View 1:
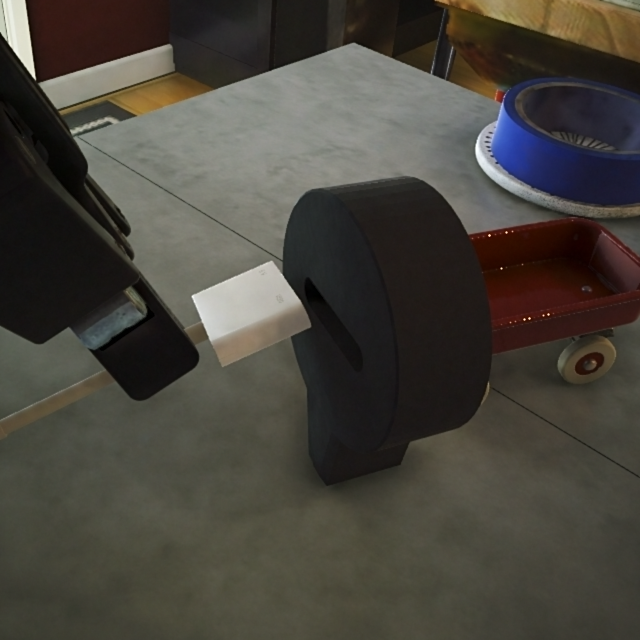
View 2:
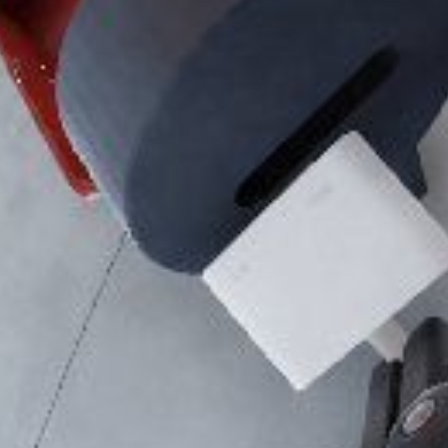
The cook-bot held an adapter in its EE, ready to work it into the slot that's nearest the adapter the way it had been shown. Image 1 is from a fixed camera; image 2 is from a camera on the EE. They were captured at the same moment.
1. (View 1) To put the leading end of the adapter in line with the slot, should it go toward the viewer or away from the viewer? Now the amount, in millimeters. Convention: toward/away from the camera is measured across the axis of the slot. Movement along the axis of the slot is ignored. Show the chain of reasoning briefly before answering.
View 1: leading end at [290, 291], slot at [331, 322]
View 2: leading end at [274, 207], slot at [318, 127]
Let g be the gap along the axis, d the offset away from view 1's camera, and s the offset downward in view 1
s ≈ -10.8 mm
In view 1 it looks 9.5 mm out along the axis: 0.93 g + 0.38 d + 0.01 s = 9.5
In view 2 it looks -14.4 mm across the axis (right is positive): -0.75 d + 0.66 s = -14.4
Solving: g = 6.4 mm, d = 9.7 mm
So: Toward, 9.7 mm
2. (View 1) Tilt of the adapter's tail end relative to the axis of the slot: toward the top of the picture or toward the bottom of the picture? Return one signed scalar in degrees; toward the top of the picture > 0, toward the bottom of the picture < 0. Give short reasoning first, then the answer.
Leading end at [290, 291]
50 mm back along its center line: [125, 365]
If it were straight, that would be at [113, 326]
The difference has a component of 40.6 px toward the bottom of the picture
At about 3.73 px/mm, that's 40.6 / 3.73 = 10.9 mm
Its tail end leans asin(10.9 / 50) = 13° that way, so its leading end points toward the top of the picture
So: -13
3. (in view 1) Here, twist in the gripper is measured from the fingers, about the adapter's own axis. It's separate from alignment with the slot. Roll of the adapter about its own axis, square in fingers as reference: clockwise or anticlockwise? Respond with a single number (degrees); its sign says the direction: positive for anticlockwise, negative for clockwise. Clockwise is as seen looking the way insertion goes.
6
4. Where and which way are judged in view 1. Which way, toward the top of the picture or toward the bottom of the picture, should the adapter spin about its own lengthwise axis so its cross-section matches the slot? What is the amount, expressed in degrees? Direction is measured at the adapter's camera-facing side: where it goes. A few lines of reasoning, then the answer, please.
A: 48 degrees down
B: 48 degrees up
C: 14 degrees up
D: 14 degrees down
Across its leading end, its midline runs from [286, 279] to [295, 303]
Matched to the slot, that would run from [287, 281] to [294, 302]
So it's rolled about 14° toward the top of the picture
So: D
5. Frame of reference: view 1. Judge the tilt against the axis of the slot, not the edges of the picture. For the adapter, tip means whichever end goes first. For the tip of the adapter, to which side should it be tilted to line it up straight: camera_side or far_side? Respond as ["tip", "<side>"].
["tip", "far_side"]
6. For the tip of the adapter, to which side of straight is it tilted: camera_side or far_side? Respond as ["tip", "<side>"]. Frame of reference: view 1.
["tip", "camera_side"]
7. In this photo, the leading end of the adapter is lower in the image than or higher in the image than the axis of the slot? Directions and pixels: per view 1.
Higher
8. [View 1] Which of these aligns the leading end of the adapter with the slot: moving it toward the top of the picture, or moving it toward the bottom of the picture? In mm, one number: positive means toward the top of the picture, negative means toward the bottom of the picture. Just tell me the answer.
-10.8
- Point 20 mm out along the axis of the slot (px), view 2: [392, 205]
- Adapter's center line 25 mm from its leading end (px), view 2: [373, 321]
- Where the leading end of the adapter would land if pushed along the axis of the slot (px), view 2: [253, 181]
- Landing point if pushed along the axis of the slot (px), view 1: [311, 287]
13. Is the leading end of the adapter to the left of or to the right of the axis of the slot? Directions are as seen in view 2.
Left
